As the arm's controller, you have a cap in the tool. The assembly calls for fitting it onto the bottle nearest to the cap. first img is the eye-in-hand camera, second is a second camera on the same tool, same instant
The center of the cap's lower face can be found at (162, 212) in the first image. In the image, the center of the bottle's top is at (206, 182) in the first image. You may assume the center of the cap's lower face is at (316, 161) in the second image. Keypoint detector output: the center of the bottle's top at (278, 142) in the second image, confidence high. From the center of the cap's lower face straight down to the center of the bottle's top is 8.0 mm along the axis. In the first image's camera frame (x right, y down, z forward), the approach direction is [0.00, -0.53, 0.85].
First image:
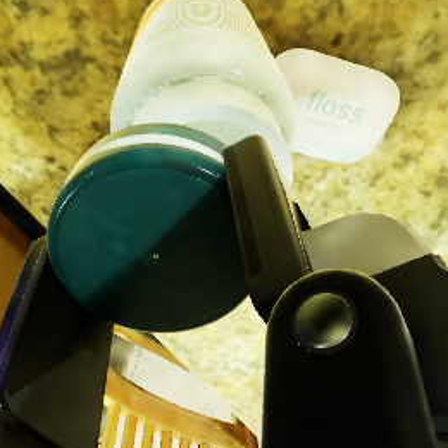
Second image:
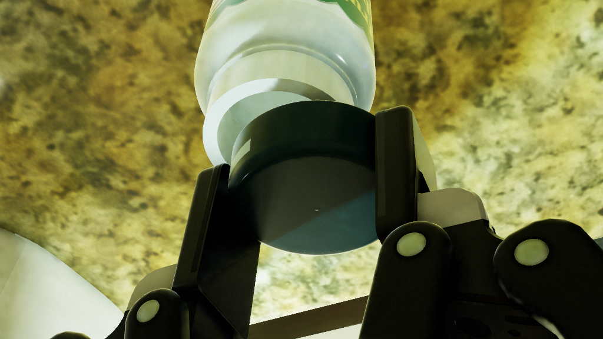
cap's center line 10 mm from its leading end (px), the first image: (158, 241)
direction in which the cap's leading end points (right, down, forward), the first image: [0.03, -0.42, 0.91]
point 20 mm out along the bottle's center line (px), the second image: (273, 197)
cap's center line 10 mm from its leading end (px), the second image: (316, 193)
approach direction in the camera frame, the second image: [0.03, -0.66, 0.75]
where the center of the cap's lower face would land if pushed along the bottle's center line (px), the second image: (317, 140)
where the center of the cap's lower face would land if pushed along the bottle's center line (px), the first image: (164, 189)
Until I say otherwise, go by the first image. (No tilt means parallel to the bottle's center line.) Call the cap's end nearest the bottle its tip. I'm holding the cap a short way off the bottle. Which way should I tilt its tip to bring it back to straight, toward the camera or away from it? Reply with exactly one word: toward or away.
toward
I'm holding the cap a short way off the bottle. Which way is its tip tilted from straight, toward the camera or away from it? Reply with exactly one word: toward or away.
away
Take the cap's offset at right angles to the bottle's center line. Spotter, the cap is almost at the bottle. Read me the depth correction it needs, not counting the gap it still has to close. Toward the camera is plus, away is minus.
+2 mm
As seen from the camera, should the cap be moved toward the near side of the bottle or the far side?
near
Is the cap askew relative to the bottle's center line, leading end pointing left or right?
right
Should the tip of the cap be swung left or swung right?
It should be swung left.
